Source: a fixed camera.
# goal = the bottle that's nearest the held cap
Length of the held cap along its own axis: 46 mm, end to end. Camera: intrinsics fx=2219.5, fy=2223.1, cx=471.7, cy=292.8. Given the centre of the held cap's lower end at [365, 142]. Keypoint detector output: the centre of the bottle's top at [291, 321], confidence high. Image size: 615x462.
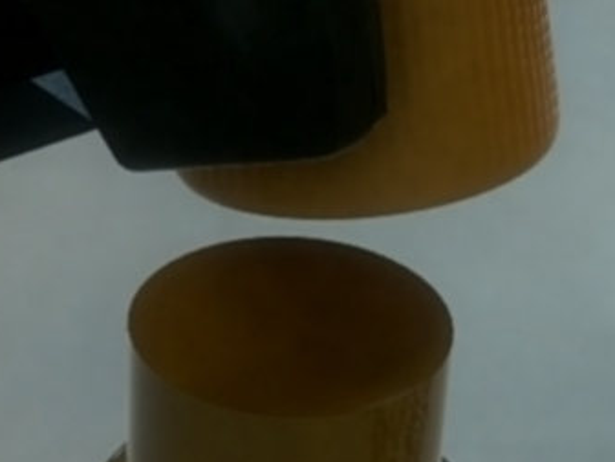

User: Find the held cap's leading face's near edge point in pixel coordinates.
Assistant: [359, 221]
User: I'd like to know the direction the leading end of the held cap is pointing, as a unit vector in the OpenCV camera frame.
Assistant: [0.07, 0.90, 0.43]
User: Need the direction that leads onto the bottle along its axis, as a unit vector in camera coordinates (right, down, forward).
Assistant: [-0.08, 0.84, 0.54]
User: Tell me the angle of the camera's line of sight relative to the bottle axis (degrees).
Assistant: 56°
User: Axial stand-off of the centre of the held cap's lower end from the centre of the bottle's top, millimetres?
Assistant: 8.7 mm
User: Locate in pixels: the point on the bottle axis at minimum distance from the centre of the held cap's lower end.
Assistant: [296, 225]
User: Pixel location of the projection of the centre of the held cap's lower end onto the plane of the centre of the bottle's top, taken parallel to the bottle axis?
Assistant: [359, 234]
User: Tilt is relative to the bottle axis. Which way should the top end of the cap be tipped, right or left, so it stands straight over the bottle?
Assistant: It should be tipped right.
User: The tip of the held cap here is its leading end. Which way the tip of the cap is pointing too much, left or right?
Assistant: It points too much to the right.
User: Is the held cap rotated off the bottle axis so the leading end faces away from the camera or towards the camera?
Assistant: towards
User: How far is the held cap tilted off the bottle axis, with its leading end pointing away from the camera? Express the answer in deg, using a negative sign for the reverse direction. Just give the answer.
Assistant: -7
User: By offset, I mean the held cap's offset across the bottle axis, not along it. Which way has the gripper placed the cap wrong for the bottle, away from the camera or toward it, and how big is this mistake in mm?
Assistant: Away from the camera, 13.4 mm.
